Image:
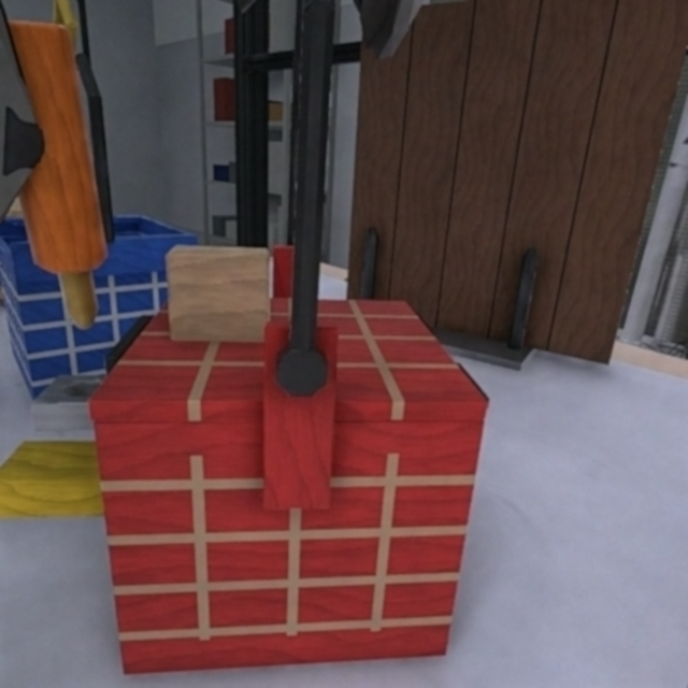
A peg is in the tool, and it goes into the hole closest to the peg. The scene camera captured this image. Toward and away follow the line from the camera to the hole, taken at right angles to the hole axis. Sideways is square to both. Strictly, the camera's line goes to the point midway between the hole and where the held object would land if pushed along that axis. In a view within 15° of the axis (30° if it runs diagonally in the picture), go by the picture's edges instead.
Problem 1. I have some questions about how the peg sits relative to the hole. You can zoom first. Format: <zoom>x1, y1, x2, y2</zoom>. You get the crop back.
<zoom>0, 140, 290, 430</zoom>
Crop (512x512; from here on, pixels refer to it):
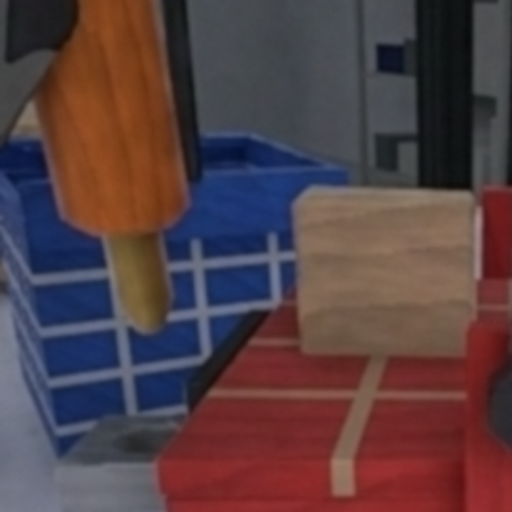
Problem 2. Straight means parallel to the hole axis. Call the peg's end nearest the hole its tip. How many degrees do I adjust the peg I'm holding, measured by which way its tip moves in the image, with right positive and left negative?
-4°
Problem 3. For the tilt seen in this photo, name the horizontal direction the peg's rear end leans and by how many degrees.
Left, 4°
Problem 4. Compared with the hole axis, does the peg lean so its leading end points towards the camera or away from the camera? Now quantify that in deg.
Away, 8°
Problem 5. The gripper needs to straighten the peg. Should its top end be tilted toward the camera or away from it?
away
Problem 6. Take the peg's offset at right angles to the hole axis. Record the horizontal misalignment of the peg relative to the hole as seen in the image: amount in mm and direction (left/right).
1.7 mm right
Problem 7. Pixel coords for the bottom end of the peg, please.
[151, 328]
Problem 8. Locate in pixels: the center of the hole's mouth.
[150, 438]
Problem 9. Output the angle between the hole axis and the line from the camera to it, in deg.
67°
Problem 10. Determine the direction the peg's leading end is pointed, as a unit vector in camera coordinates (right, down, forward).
[-0.06, 0.87, 0.48]
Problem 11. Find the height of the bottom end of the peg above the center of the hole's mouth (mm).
15.4 mm
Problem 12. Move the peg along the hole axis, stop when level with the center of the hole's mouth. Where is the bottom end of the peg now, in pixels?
[164, 437]
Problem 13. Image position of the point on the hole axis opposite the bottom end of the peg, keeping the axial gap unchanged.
[136, 329]
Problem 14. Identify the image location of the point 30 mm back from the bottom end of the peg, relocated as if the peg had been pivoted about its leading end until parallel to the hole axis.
[123, 87]
